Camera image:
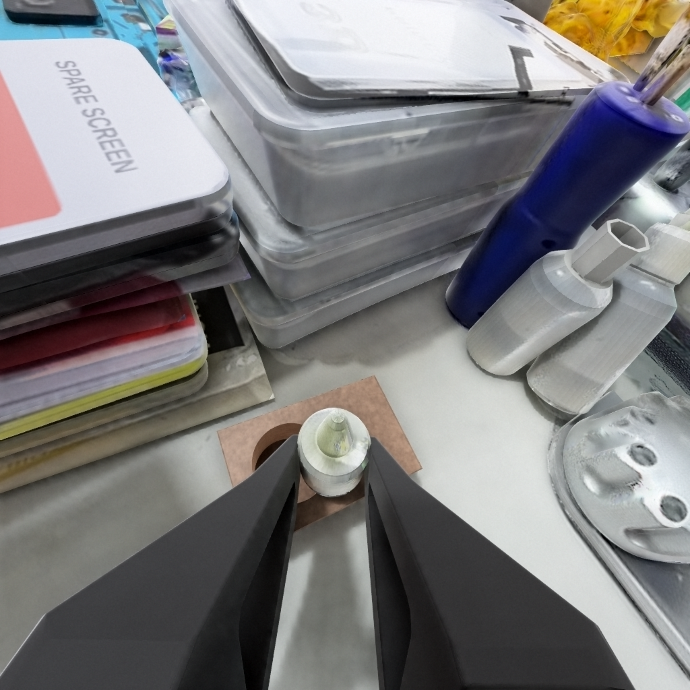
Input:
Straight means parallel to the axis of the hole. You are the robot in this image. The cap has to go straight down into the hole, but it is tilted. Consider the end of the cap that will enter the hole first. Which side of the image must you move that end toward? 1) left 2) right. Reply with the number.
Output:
1
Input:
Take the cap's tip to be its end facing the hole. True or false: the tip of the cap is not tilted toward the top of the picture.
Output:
True
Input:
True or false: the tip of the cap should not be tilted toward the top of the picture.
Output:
False
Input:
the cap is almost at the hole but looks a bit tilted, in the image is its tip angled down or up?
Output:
its tip is angled down.
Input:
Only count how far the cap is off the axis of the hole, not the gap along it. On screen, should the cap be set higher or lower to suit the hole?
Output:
higher
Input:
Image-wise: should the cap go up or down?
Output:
Up
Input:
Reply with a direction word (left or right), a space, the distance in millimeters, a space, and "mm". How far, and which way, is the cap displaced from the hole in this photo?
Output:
right 13.6 mm
